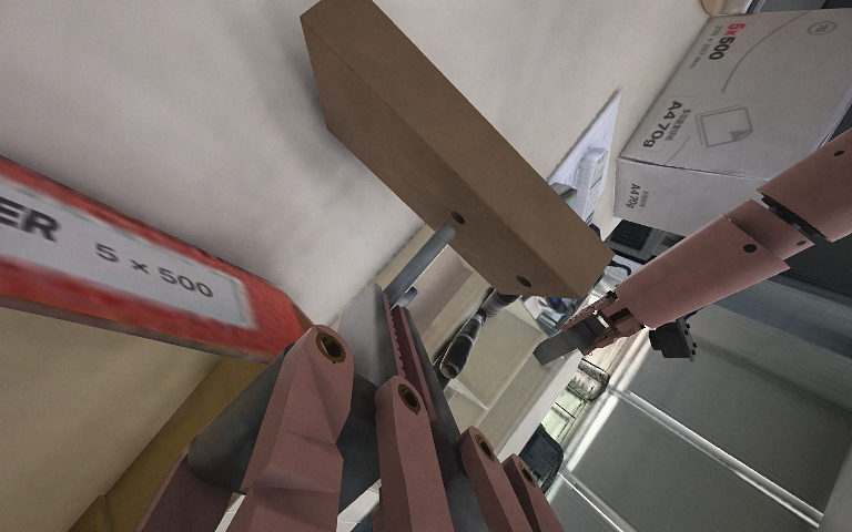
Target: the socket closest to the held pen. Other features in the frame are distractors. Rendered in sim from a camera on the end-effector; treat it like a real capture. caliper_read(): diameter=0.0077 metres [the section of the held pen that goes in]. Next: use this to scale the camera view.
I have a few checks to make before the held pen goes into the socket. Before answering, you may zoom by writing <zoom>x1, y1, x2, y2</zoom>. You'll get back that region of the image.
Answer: <zoom>390, 180, 510, 300</zoom>
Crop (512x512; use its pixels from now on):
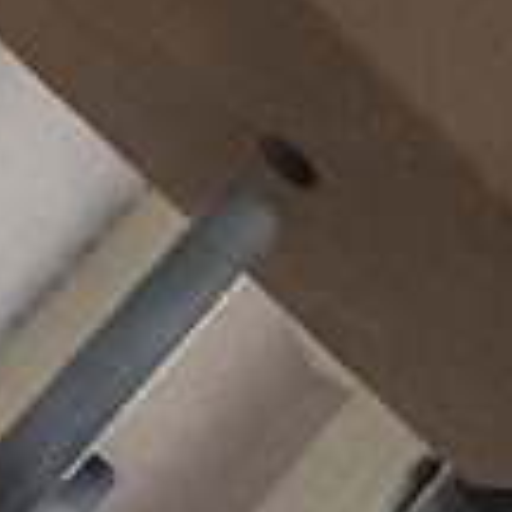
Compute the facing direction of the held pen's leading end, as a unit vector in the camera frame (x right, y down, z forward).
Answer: [0.66, -0.75, 0.11]
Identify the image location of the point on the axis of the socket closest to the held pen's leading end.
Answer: (251, 203)
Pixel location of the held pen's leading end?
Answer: (255, 204)
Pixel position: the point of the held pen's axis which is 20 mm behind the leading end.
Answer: (130, 345)
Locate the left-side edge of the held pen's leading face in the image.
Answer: (227, 180)
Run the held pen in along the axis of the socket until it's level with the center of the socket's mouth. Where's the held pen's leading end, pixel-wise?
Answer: (292, 163)
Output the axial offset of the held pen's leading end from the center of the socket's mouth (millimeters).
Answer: 6
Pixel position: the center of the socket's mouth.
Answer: (288, 162)
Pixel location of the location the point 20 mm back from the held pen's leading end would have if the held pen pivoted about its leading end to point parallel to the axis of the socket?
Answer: (130, 342)
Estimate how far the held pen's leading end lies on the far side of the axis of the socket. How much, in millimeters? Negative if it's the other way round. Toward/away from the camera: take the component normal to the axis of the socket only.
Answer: 0
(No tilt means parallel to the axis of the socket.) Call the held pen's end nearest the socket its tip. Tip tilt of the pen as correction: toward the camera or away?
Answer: As correction, the tip should be tilted 5° away from the camera.
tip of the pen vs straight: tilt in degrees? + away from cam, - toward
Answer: -5°
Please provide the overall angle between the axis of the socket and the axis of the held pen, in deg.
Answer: 5
